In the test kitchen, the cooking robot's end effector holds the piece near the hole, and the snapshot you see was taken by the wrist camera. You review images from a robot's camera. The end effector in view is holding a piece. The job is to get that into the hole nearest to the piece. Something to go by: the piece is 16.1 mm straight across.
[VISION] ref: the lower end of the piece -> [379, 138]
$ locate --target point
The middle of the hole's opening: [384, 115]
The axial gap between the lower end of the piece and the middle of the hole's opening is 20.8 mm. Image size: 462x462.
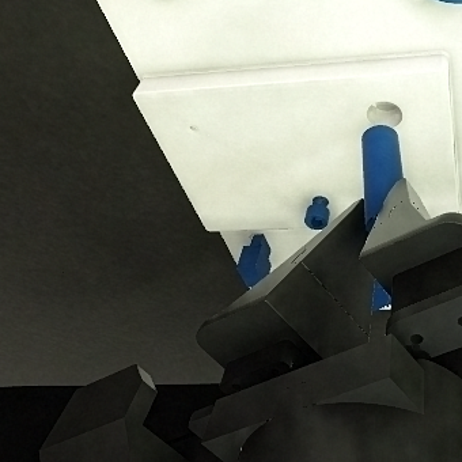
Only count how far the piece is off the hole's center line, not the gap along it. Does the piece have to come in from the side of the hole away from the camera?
No

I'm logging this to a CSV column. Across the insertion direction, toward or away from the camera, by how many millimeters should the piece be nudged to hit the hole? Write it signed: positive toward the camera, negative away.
-4.6

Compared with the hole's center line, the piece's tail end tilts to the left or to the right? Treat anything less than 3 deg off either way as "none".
right

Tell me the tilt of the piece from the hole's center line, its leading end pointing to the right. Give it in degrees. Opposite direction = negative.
-7

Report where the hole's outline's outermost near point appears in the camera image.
[385, 101]

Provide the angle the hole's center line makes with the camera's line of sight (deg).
40 deg

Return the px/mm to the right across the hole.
2.1

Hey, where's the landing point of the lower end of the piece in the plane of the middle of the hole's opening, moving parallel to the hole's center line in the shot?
[383, 108]
